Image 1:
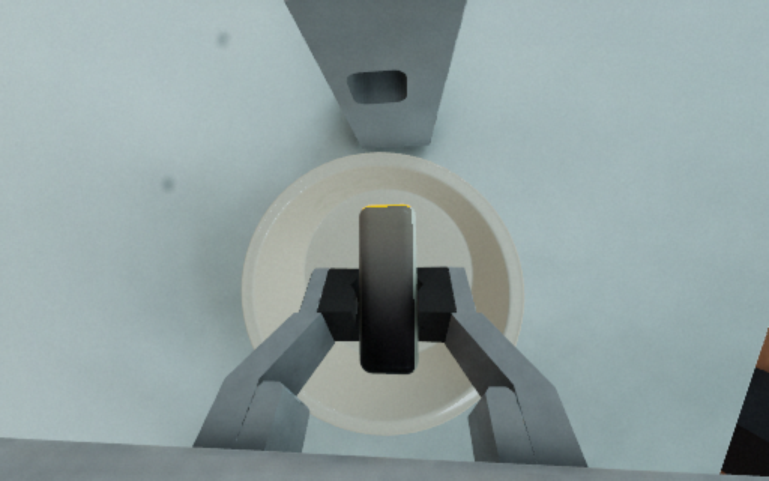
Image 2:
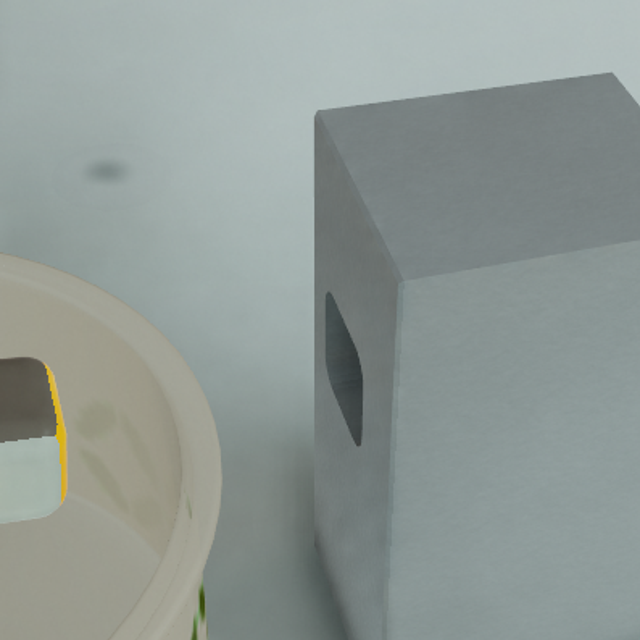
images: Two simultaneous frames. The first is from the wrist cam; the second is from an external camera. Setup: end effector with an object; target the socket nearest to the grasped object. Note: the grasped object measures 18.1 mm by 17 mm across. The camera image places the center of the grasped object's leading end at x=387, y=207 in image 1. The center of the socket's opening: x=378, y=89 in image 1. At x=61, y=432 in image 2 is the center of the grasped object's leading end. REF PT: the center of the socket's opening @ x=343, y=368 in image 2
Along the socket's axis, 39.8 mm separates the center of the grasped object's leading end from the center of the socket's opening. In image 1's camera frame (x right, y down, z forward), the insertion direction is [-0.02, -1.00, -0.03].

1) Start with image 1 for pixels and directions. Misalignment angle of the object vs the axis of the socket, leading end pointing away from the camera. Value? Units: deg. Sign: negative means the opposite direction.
6

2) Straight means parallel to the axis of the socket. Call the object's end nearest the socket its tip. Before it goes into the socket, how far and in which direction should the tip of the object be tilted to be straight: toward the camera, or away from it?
6° toward the camera

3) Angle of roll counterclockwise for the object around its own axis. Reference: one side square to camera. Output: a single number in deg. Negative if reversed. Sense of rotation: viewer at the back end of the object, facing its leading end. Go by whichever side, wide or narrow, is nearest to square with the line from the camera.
4

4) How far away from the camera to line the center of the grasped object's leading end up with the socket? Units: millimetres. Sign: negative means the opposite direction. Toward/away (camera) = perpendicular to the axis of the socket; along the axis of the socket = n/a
0.9

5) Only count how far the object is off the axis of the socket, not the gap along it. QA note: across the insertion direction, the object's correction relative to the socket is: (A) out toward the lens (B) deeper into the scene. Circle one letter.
B
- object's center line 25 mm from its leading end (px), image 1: x=388, y=282
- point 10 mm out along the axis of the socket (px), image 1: x=378, y=119
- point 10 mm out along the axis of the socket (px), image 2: x=275, y=381
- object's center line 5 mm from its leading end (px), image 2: x=21, y=437
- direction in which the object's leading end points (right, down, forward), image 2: [0.91, -0.09, 0.40]
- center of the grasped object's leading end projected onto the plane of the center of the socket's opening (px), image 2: x=348, y=376
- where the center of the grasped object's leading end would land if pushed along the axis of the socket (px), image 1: x=385, y=87
